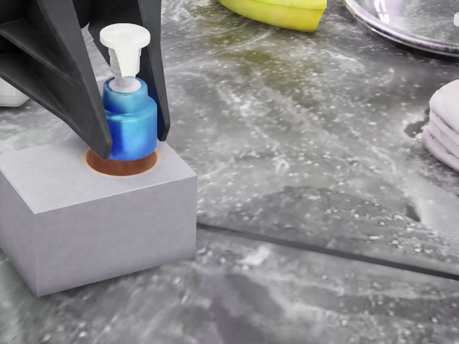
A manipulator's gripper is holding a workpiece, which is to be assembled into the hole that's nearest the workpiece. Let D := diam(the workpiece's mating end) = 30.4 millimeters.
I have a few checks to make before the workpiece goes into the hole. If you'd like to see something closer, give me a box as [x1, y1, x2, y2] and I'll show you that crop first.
[10, 0, 220, 210]
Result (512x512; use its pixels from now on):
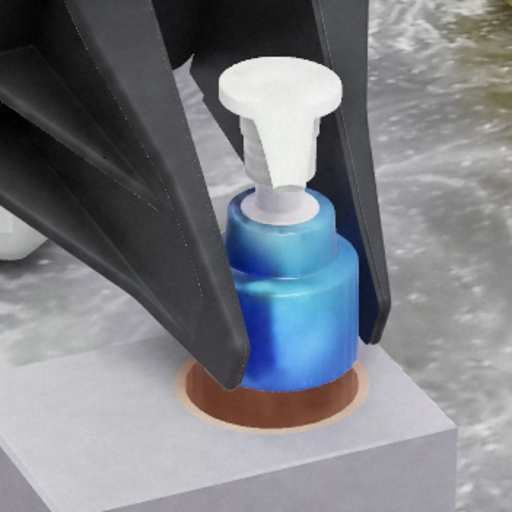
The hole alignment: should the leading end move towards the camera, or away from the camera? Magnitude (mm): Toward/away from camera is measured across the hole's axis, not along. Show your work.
Leading end at [279, 354], hole at [271, 383]
Gap along the axis ≈ 8.1 mm
Pushed straight in, it lands at [279, 390]
Its miss has a component of 6.5 px towards the camera
Scale that way ≈ 2.61 px/mm
Offset = 6.5 / 2.61 = 2.5 mm
Answer: Away, 2.5 mm
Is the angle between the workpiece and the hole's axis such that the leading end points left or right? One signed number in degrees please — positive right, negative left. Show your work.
Leading end at [279, 354]
50 mm back along its center line: [281, 121]
If it were straight, that would be at [280, 121]
The difference has a component of 1.3 px right
At about 5.39 px/mm, that's 1.3 / 5.39 = 0.2 mm
Its top leans asin(0.2 / 50) = 0° that way
Answer: 0
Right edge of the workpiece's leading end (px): [358, 354]
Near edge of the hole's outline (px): [271, 428]
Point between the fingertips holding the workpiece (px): [315, 345]
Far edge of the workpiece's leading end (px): [279, 315]
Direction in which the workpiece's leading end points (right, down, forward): [-0.04, 0.86, 0.51]
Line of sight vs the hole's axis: 60°
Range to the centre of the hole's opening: 81.6 cm
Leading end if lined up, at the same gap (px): [271, 347]
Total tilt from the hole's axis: 0°
